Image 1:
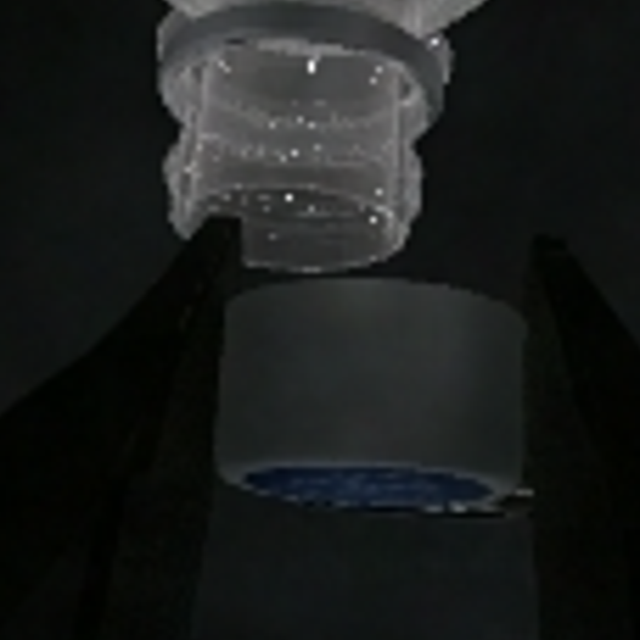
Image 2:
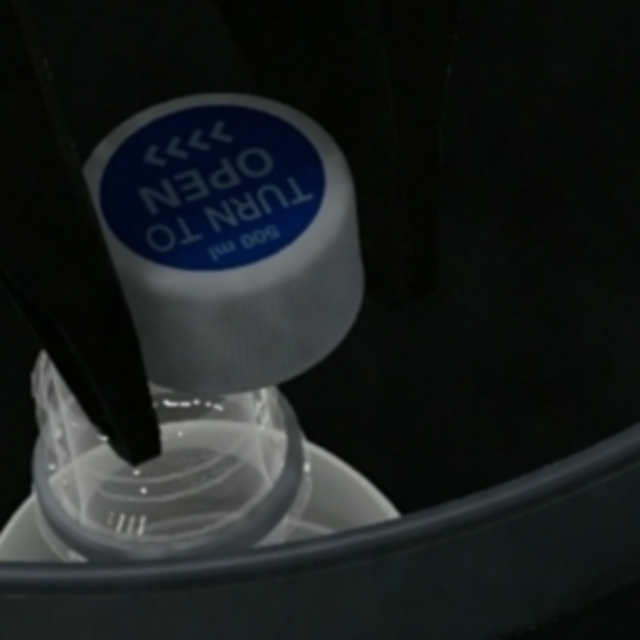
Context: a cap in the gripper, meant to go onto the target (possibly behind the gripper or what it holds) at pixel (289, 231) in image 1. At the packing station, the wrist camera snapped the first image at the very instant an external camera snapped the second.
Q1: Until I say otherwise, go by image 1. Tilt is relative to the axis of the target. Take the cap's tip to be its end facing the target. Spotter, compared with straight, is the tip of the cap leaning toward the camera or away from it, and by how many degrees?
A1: Toward the camera, 4°
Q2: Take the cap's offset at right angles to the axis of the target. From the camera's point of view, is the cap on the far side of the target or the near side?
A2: The far side
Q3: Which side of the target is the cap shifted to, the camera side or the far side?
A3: The far side, 2.7 mm.
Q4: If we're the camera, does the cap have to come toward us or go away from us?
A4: toward us
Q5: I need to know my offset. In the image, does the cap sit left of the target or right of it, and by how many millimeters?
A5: Right of it, 9.3 mm
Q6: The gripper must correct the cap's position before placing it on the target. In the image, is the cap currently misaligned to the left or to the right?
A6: To the right
